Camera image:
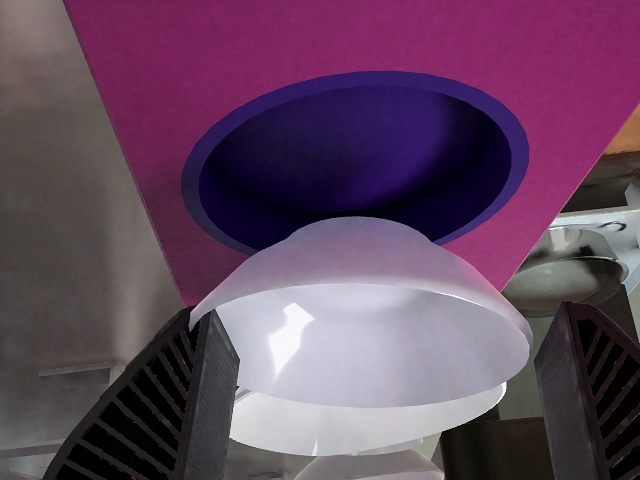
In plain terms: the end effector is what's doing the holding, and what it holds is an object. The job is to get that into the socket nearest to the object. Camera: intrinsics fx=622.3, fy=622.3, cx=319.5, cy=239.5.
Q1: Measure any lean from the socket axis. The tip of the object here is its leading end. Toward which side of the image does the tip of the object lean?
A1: Right
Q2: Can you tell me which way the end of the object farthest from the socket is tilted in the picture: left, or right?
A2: Left
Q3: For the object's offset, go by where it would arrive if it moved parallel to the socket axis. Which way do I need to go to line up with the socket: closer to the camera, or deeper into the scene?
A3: Closer to the camera.
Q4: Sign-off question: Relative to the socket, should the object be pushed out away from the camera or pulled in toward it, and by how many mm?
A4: In toward the camera, 19.0 mm
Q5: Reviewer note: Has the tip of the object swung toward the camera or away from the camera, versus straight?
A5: The tip has swung 4° away from the camera.
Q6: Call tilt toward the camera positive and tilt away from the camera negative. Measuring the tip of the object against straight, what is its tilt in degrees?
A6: -4°
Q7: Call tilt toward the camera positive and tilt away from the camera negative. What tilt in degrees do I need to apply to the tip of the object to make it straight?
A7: +4°
